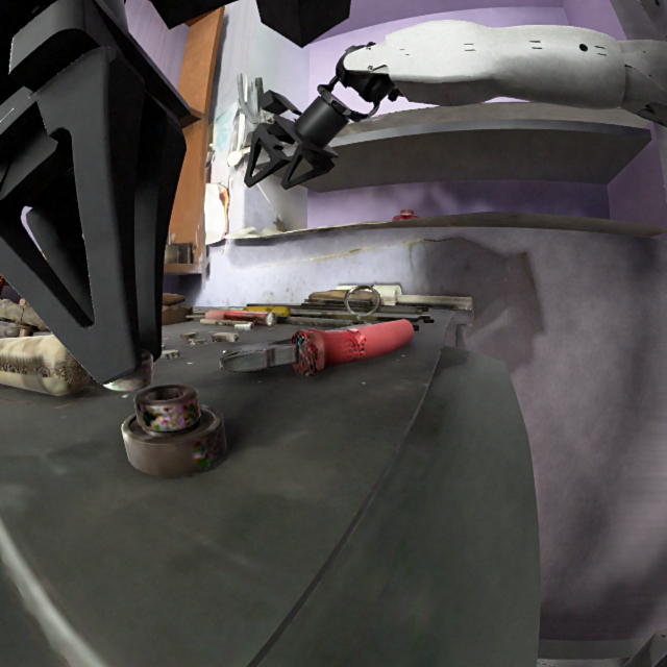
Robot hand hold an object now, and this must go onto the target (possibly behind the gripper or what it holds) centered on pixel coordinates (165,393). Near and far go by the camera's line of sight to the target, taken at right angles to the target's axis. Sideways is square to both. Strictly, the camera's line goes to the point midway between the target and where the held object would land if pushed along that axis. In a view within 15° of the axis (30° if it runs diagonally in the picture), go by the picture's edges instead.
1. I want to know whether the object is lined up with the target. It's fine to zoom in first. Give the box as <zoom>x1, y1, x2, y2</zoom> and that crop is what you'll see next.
<zoom>40, 330, 260, 550</zoom>
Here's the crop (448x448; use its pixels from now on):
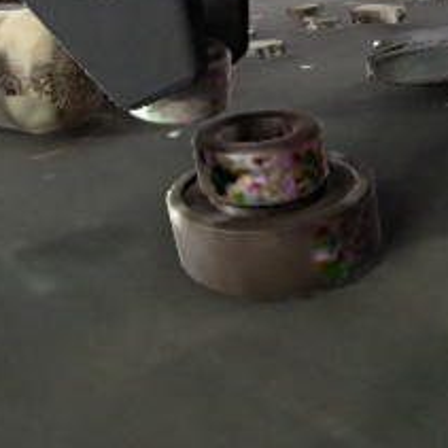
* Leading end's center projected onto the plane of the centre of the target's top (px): [179, 124]

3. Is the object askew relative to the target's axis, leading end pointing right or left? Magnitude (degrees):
Left, 7°

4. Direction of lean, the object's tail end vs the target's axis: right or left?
Right
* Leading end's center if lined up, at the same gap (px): [254, 110]
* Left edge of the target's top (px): [190, 136]
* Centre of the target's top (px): [256, 127]
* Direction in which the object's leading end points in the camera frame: [-0.14, 0.98, 0.15]
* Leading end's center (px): [177, 107]
